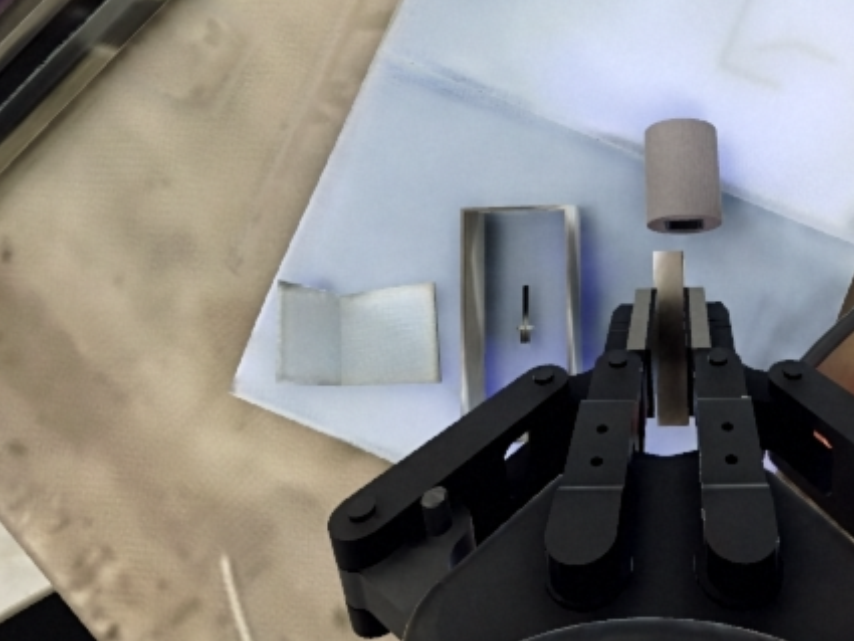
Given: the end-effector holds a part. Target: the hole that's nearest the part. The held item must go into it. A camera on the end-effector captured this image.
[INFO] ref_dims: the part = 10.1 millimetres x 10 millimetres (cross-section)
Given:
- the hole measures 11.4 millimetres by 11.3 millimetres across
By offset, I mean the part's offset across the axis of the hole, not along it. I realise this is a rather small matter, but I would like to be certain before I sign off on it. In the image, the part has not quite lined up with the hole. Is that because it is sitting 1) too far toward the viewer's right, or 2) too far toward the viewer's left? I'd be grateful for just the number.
2
